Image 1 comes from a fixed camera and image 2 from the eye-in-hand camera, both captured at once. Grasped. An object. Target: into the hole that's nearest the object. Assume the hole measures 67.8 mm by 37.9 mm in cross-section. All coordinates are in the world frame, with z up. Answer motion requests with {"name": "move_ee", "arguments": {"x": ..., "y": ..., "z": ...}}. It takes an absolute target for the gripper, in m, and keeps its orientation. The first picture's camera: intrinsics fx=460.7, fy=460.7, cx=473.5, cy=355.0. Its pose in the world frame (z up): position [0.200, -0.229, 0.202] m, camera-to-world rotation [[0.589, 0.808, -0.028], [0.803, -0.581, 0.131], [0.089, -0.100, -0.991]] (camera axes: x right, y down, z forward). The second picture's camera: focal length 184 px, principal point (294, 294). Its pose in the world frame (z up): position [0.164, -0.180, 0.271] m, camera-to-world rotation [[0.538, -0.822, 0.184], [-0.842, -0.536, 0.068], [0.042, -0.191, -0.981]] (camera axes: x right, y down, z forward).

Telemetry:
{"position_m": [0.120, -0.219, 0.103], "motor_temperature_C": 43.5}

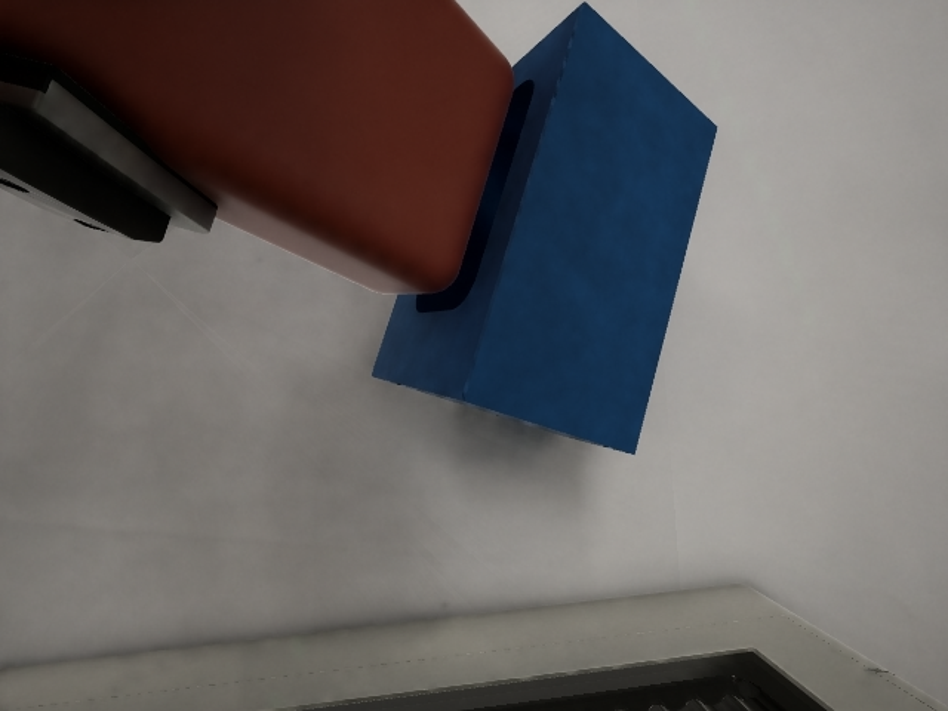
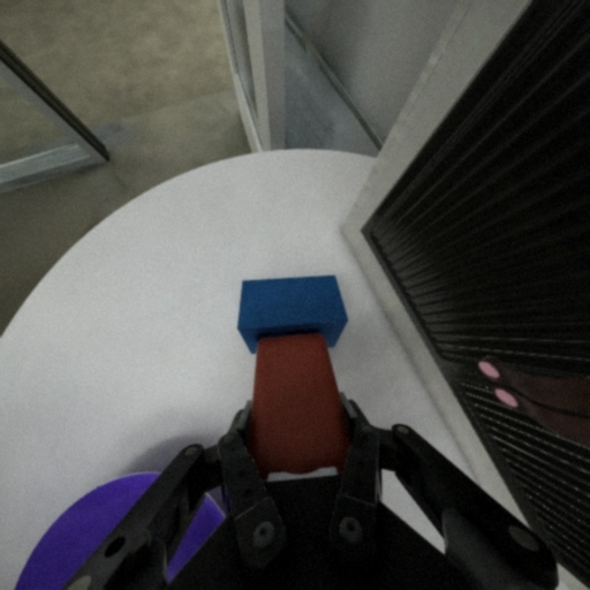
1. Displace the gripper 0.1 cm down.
{"name": "move_ee", "arguments": {"x": 0.120, "y": -0.219, "z": 0.102}}
